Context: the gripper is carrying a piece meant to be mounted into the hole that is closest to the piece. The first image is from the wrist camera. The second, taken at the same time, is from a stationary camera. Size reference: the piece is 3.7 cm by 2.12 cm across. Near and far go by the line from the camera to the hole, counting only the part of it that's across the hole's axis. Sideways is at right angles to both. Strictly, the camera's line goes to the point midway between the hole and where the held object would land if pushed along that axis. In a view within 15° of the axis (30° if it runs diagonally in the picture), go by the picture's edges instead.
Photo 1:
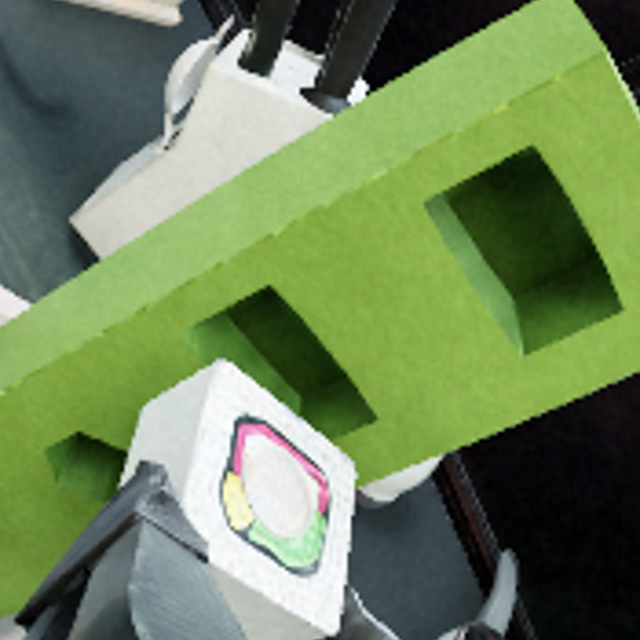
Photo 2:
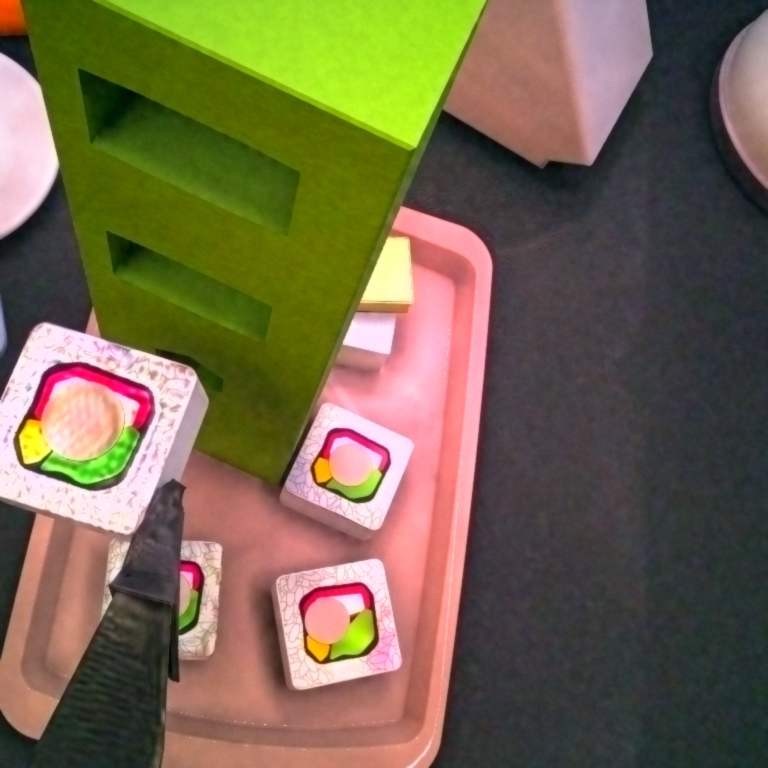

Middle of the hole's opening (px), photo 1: (282, 377)
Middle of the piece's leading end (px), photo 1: (253, 431)
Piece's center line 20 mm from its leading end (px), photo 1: (235, 520)
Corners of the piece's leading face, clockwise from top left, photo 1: (147, 399), (220, 353), (356, 462), (280, 496)
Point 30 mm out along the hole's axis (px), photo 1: (262, 481)
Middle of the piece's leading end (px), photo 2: (128, 357)
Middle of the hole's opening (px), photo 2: (189, 290)
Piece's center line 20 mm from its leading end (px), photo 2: (93, 441)
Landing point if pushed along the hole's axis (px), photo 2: (170, 282)
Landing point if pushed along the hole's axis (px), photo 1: (267, 362)
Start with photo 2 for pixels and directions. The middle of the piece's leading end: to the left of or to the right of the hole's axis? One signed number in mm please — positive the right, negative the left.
-4.5
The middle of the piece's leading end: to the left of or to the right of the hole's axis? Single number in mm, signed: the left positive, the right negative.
4.5
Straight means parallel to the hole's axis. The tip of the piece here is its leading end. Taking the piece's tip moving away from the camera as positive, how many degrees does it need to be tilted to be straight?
4°
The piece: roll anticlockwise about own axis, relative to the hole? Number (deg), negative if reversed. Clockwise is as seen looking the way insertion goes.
7
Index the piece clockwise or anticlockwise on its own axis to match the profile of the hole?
Clockwise
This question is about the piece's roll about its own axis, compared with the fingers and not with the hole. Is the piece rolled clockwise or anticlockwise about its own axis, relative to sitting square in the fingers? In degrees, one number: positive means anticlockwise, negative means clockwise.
1
